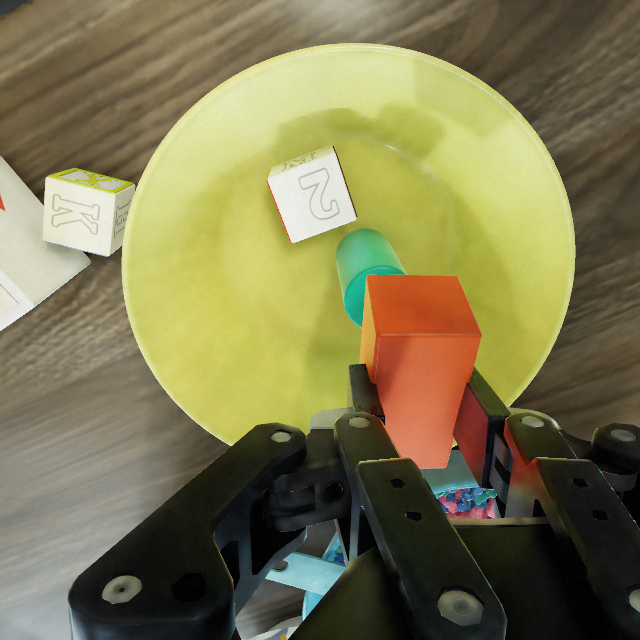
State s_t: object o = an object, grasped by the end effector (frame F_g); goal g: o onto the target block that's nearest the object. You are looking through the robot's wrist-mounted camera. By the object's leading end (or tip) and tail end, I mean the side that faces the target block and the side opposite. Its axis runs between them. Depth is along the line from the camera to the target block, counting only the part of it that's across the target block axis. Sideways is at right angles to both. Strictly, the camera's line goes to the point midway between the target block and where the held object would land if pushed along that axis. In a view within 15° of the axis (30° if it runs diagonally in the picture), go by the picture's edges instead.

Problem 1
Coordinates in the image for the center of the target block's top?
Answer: (380, 300)

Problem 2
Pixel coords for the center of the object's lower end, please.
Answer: (401, 345)

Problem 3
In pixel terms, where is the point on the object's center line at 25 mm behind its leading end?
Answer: (412, 399)

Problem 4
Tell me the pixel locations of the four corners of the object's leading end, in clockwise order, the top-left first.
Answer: (366, 272), (458, 273), (430, 404), (355, 404)

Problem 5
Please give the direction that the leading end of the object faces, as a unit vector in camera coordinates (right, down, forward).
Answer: [-0.02, -0.62, 0.78]

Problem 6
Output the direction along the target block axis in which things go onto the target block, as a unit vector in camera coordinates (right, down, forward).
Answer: [-0.03, -0.40, 0.92]

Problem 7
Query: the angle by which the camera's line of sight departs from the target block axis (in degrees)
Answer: 23°

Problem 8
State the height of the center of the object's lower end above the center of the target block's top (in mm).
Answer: 31.3 mm

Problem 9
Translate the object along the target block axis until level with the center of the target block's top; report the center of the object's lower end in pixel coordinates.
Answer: (388, 311)

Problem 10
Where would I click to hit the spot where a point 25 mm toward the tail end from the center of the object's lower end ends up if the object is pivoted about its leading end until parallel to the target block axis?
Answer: (415, 381)

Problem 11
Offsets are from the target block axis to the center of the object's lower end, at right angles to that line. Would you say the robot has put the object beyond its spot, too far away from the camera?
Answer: Yes

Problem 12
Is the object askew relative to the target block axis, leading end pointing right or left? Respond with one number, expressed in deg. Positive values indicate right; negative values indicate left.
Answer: +6

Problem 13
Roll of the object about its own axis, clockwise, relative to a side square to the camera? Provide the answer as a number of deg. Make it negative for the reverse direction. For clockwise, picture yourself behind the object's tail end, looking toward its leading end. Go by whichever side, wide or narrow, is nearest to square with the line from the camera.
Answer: +15

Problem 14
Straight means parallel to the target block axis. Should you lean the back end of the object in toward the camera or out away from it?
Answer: toward

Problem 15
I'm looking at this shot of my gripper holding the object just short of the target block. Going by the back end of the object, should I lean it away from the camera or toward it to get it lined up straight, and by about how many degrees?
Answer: Toward the camera, 14°
